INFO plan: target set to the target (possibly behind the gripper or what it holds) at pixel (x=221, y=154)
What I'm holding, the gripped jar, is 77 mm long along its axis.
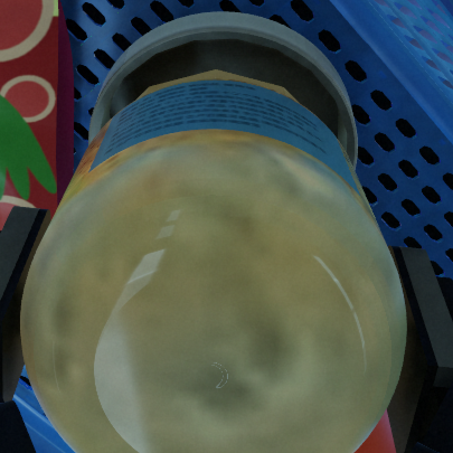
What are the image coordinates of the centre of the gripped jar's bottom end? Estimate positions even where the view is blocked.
(215, 194)
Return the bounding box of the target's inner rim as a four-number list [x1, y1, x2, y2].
[98, 39, 346, 254]
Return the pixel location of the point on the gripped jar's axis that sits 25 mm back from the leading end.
(214, 237)
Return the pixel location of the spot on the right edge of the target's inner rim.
(347, 162)
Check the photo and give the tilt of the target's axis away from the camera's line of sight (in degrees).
30
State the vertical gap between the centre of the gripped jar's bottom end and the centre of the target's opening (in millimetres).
14
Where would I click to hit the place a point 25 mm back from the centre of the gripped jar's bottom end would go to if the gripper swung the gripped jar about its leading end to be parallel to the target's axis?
(211, 257)
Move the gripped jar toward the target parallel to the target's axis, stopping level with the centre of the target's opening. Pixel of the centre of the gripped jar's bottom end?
(217, 165)
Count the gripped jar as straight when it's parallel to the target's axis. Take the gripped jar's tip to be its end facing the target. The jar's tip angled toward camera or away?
away
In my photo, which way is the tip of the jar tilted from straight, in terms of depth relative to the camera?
Away from the camera
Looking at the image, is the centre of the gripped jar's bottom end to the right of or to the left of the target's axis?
Left
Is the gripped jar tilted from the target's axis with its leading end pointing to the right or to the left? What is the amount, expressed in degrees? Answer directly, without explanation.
1 degree left
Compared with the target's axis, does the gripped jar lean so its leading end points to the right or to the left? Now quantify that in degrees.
1 degree left
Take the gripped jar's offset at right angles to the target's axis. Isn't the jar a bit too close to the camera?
No
